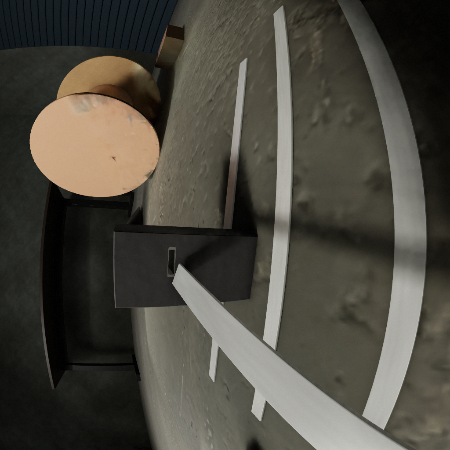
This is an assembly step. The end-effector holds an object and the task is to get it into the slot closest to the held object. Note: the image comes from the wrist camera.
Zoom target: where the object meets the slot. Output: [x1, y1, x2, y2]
[120, 210, 220, 310]
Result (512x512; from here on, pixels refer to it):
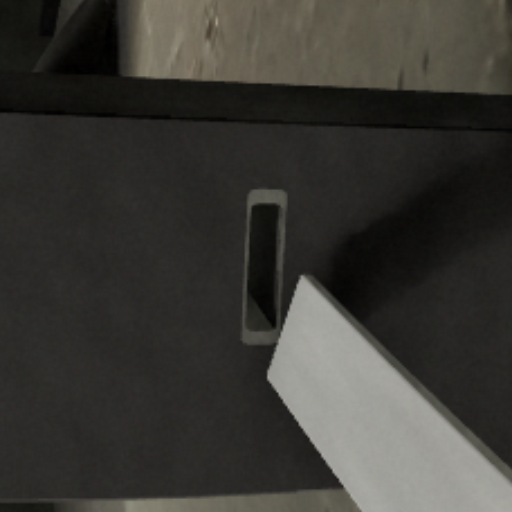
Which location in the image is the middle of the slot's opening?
(263, 268)
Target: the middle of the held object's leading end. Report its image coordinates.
(290, 328)
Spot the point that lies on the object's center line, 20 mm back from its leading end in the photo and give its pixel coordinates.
(339, 386)
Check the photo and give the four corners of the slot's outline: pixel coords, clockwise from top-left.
(251, 203), (283, 203), (276, 331), (245, 331)
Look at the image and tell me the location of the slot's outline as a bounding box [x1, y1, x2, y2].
[245, 203, 283, 331]
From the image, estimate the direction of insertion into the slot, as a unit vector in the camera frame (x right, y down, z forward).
[-0.42, -0.12, 0.90]
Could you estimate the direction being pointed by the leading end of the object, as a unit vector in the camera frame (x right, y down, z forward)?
[-0.45, -0.13, 0.88]
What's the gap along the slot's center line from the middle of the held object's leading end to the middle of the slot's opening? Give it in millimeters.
2.2 mm
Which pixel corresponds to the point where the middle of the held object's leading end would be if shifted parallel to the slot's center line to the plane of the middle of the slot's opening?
(286, 322)
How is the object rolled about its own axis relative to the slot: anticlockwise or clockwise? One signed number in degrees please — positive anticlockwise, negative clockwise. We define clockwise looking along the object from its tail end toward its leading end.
-16
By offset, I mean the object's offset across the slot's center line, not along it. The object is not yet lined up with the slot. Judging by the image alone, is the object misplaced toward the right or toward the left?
Toward the right
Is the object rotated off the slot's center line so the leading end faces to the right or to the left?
Left
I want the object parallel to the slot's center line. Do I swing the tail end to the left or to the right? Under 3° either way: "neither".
neither
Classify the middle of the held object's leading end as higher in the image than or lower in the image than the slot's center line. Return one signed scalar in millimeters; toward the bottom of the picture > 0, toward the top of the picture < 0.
+7.4
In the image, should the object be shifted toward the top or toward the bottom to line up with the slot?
Toward the top
